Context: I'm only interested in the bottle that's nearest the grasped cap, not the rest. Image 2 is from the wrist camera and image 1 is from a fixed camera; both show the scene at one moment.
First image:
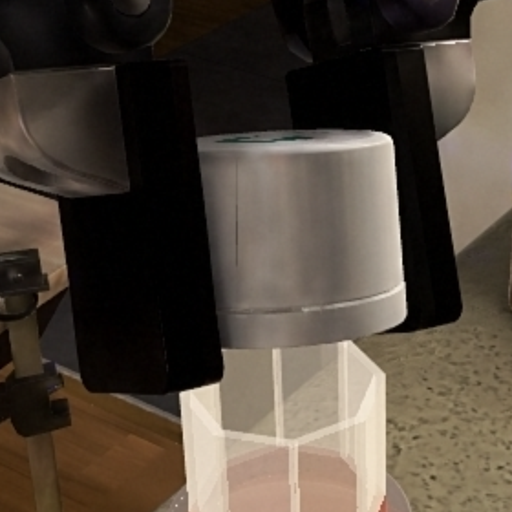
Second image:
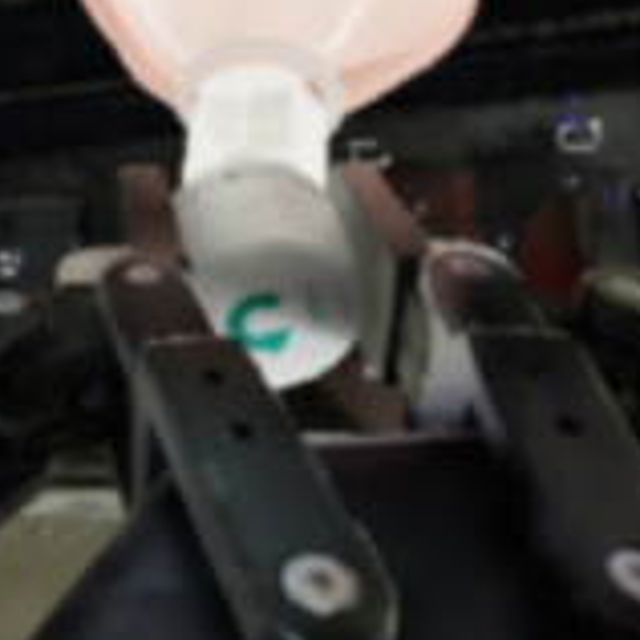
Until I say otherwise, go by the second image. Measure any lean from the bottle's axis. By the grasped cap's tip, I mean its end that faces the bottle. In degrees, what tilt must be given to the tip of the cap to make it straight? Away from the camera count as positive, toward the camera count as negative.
-19°
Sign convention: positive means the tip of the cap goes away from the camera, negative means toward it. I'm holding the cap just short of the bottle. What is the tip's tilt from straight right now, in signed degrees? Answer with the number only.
19
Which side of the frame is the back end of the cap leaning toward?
Right
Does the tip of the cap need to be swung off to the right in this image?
Yes.
